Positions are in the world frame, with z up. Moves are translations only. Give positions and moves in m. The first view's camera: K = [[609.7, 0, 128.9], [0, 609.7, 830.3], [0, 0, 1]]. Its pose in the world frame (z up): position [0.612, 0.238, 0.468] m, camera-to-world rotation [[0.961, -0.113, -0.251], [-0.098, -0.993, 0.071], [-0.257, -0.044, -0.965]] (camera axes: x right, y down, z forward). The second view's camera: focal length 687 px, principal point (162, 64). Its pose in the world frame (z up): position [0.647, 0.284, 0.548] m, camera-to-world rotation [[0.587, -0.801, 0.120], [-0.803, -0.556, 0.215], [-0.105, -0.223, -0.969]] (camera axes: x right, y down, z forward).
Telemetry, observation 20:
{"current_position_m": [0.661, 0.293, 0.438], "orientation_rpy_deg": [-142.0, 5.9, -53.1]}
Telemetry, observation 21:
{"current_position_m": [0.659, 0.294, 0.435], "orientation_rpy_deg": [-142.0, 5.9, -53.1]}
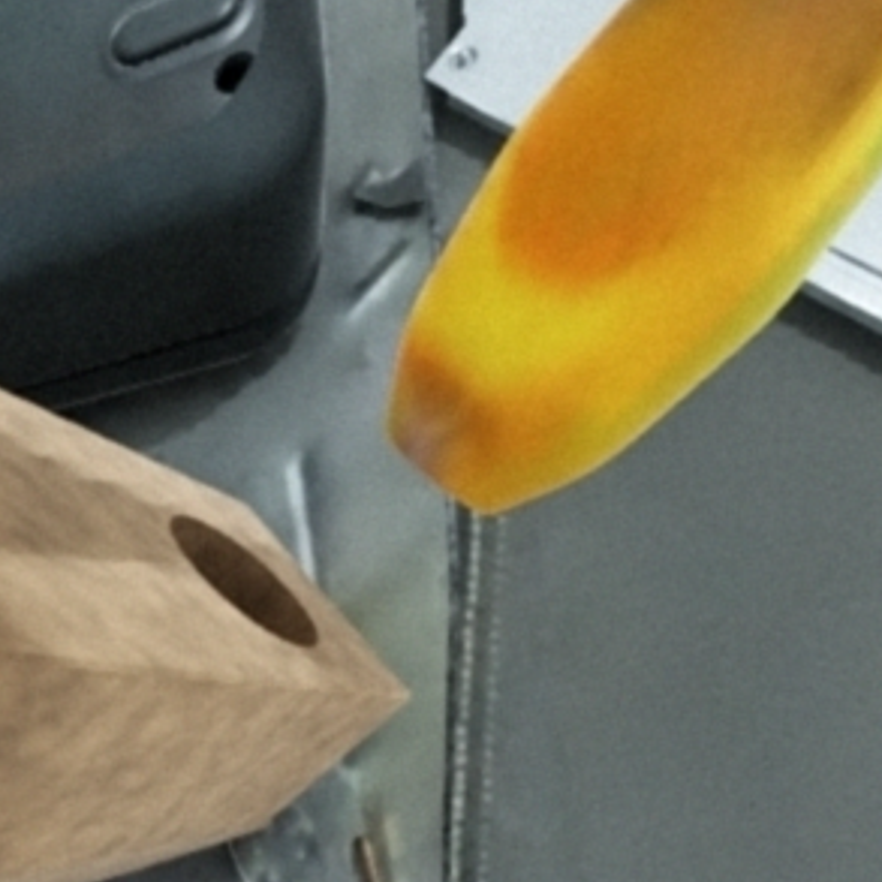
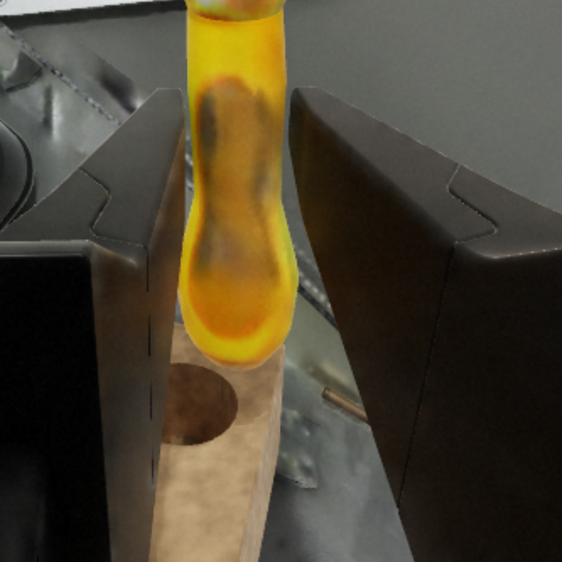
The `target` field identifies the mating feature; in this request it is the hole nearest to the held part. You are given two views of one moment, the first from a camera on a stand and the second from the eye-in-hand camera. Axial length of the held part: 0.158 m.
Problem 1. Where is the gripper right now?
[0.659, 0.294, 0.435]
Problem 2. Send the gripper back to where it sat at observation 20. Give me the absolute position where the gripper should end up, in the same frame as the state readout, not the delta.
[0.661, 0.293, 0.438]
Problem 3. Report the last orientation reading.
[-142.0, 5.9, -53.1]
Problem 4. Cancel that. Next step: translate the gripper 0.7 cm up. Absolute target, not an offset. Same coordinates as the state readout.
[0.659, 0.294, 0.442]
